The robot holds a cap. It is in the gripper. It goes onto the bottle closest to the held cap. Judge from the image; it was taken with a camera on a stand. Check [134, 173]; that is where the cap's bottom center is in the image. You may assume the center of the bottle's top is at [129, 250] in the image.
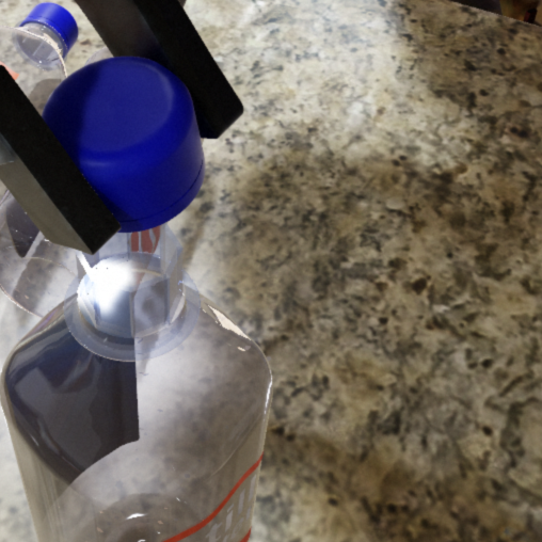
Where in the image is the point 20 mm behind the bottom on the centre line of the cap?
[112, 107]
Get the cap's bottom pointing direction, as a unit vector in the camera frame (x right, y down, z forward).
[0.15, 0.53, 0.84]
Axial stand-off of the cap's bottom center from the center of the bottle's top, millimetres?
24.4 mm
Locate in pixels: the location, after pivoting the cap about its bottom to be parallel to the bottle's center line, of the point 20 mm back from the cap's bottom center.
[131, 95]
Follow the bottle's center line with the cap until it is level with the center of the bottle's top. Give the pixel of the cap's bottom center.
[137, 252]
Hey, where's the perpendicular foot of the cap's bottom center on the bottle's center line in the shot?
[125, 171]
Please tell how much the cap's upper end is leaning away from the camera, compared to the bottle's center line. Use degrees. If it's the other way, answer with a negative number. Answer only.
-8
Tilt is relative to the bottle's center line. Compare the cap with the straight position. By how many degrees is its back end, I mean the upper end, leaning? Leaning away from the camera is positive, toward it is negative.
-8°
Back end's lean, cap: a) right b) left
b
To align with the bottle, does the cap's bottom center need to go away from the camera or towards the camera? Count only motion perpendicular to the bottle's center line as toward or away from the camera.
Away
